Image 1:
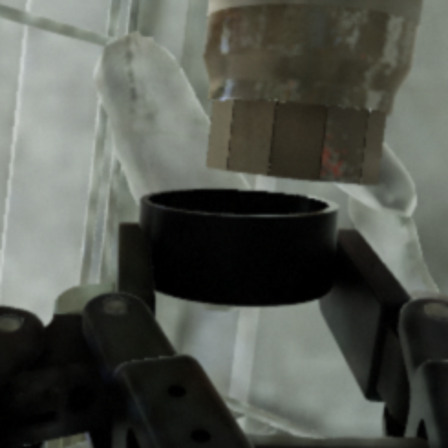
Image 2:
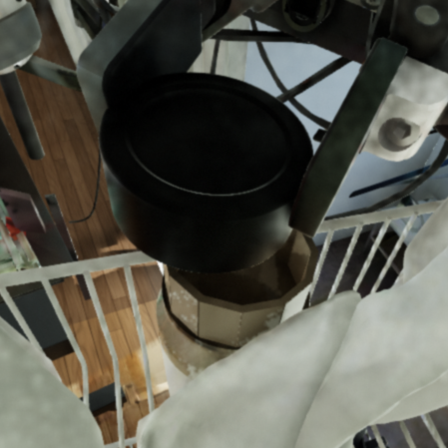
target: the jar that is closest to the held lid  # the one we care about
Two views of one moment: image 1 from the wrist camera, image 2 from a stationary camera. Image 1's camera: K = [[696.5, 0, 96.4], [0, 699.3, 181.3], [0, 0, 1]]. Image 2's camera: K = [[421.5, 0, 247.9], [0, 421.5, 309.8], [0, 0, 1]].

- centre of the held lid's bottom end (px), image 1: (236, 200)
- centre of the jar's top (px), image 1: (288, 176)
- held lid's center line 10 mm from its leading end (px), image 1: (234, 243)
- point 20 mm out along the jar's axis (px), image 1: (278, 260)
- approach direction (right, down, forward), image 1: [0.10, -0.99, -0.08]
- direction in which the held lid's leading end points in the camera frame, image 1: [0.01, -0.99, -0.12]
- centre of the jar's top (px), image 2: (241, 247)
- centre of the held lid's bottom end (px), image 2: (206, 199)
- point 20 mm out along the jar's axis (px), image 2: (249, 182)
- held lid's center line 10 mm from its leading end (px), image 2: (209, 167)
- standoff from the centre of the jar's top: 6.7 mm
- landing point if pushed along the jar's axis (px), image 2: (205, 219)
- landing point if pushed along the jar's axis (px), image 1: (239, 171)

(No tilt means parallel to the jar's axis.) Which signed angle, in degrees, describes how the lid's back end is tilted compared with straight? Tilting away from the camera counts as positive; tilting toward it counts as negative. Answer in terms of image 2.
-4°

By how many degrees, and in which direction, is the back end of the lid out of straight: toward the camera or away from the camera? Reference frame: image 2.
4°, toward the camera

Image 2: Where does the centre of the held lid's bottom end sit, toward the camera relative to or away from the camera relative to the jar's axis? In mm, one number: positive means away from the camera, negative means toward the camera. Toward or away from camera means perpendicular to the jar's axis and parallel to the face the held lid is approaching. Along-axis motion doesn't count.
8.5

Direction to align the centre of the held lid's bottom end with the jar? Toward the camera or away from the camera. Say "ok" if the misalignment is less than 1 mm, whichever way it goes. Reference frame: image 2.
toward

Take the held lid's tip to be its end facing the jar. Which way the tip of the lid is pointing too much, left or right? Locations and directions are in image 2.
It points too much to the left.

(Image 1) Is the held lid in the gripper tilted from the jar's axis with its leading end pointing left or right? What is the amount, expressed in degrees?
4 degrees left

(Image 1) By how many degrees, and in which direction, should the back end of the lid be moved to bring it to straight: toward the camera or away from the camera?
4°, toward the camera
